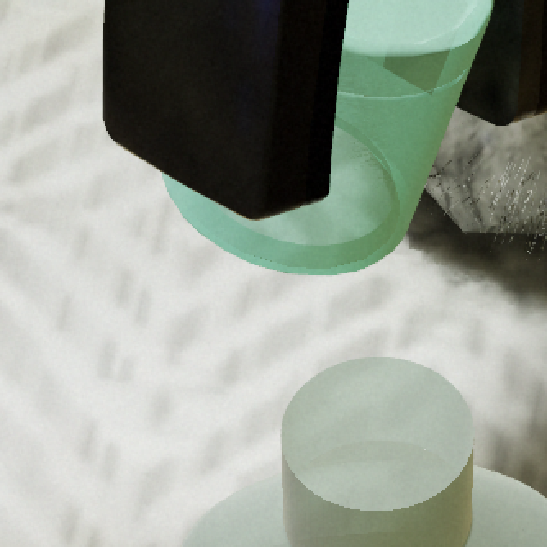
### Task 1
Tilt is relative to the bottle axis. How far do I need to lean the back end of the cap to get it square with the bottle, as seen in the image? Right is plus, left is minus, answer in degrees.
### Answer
-16.4°
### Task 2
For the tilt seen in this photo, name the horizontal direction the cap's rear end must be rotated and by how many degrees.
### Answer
Left, 16.4°
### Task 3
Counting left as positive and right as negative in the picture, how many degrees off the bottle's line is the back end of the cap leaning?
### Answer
-16.4°
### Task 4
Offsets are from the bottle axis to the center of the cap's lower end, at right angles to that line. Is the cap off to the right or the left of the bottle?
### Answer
It's off to the left.
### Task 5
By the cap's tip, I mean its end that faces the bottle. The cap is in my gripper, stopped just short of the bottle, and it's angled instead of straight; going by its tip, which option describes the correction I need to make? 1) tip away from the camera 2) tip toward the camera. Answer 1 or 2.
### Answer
1
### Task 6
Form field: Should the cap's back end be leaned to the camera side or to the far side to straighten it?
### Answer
The back end should be leaned 7.0° to the camera side.
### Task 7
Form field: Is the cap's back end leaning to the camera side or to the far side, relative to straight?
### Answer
The back end leans 7.0° to the far side.
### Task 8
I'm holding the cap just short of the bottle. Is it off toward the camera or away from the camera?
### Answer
It's off away from the camera.
